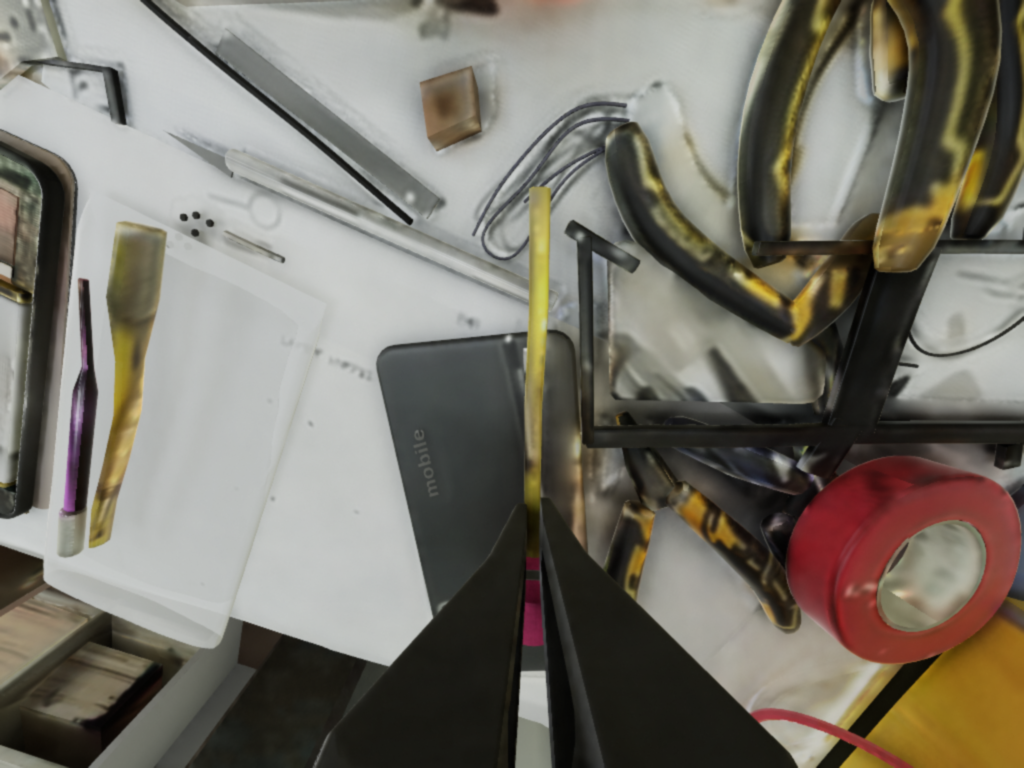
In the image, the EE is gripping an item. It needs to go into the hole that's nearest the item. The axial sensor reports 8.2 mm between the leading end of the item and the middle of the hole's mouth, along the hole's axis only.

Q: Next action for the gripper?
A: Swing the item's back end 3° further from the camera, pivoting on its leading end. Then push it straight in.
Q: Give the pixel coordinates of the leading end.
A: (532, 555)
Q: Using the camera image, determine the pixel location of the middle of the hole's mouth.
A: (532, 575)
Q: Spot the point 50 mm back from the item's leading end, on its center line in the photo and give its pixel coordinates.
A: (535, 417)
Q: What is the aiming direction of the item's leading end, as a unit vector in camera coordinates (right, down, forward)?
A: [0.00, 0.95, 0.31]
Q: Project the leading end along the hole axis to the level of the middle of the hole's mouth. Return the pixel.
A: (532, 575)
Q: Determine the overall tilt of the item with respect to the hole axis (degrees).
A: 3°
